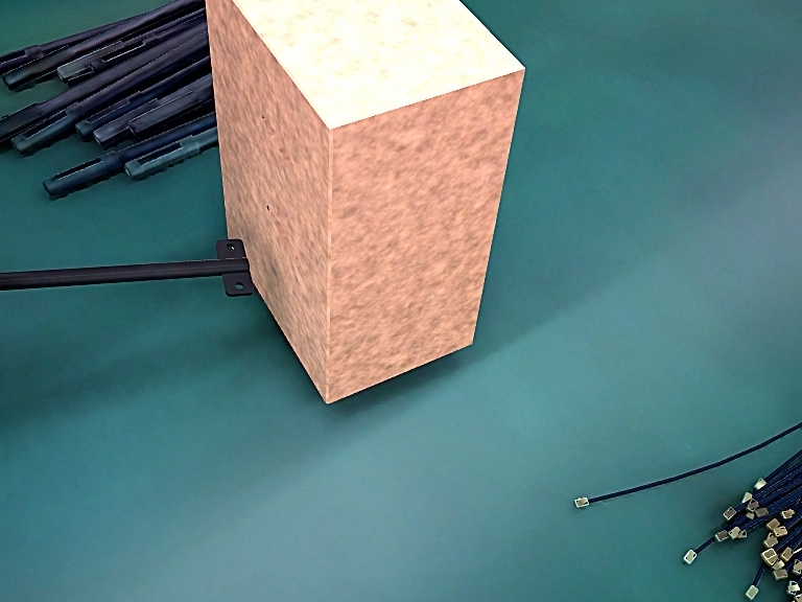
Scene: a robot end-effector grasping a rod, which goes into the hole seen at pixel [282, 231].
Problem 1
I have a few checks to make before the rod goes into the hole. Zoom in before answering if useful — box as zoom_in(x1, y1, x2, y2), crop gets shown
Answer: zoom_in(20, 100, 430, 510)
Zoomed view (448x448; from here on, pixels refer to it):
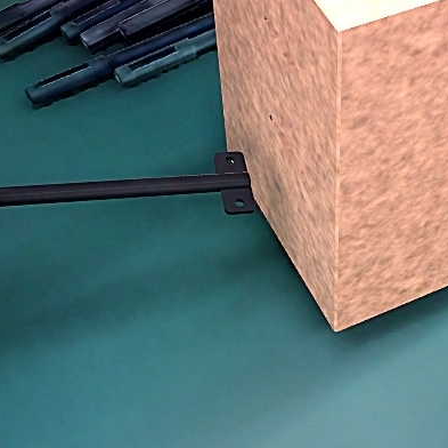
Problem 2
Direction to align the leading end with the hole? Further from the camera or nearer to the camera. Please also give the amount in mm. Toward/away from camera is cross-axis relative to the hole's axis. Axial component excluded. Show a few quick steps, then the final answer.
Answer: Leading end at [249, 180], hole at [286, 143]
Gap along the axis ≈ 9.2 mm
Pushed straight in, it lands at [284, 168]
Its miss has a component of 10.4 px further from the camera
Scale that way ≈ 1.12 px/mm
Offset = 10.4 / 1.12 = 9.3 mm
Answer: 9.3 mm nearer
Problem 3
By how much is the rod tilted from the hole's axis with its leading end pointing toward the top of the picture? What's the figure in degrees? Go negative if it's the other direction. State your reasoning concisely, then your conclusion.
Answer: Leading end at [249, 180]
50 mm back along its center line: [32, 194]
If it were straight, that would be at [45, 252]
The difference has a component of 59.2 px toward the top of the picture
At about 4.45 px/mm, that's 59.2 / 4.45 = 13.3 mm
Its rear end leans asin(13.3 / 50) = 15° that way, so its leading end points toward the bottom of the picture
Answer: -15
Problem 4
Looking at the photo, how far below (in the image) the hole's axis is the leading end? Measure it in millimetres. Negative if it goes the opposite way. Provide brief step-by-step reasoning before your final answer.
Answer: Leading end at [249, 180], hole at [286, 143]
Gap along the axis ≈ 9.2 mm
Pushed straight in, it lands at [284, 168]
Its miss has a component of 22.8 px toward the bottom of the picture
Scale that way ≈ 4.17 px/mm
Offset = 22.8 / 4.17 = 5.5 mm
Answer: +5.5
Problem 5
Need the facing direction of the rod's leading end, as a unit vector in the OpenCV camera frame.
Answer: [0.93, -0.08, 0.36]
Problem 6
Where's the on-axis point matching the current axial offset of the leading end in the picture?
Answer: [250, 155]
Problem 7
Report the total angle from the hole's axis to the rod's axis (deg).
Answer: 15
